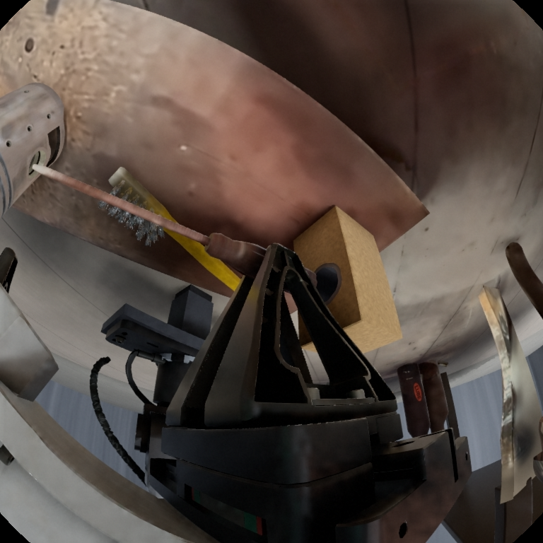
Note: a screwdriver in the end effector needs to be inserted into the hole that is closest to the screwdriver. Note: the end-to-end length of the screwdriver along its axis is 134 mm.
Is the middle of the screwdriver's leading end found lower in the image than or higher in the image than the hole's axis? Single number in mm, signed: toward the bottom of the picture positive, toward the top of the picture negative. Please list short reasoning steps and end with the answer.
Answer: Leading end at [309, 286], hole at [322, 284]
Gap along the axis ≈ 4.4 mm
Pushed straight in, it lands at [316, 289]
Its miss has a component of 6.6 px toward the bottom of the picture
Scale that way ≈ 1.99 px/mm
Offset = 6.6 / 1.99 = 3.3 mm
Answer: 3.3
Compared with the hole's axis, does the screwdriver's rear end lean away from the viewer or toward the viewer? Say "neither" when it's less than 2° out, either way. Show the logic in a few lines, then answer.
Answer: If it were straight, the screwdriver would be seen about 52° from end-on
It's seen about 51° from end-on
Its rear end leans 52 - 51 = 1° toward the viewer, so its leading end points away from the viewer
Answer: neither
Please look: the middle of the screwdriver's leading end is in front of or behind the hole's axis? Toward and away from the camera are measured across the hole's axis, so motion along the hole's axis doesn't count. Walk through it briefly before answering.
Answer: Leading end at [309, 286], hole at [322, 284]
Gap along the axis ≈ 4.4 mm
Pushed straight in, it lands at [316, 289]
Its miss has a component of 4.3 px away from the viewer
Scale that way ≈ 1.27 px/mm
Offset = 4.3 / 1.27 = 3.4 mm
Answer: behind
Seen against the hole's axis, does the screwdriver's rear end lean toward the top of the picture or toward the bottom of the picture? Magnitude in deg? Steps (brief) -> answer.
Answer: Leading end at [309, 286]
50 mm back along its center line: [219, 246]
If it were straight, that would be at [220, 243]
The difference has a component of 3.0 px toward the bottom of the picture
At about 2.49 px/mm, that's 3.0 / 2.49 = 1.2 mm
Its rear end leans asin(1.2 / 50) = 1° that way, so its leading end points toward the top of the picture
Answer: 1° down
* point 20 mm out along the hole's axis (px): [292, 269]
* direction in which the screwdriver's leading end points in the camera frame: [0.80, 0.34, 0.50]
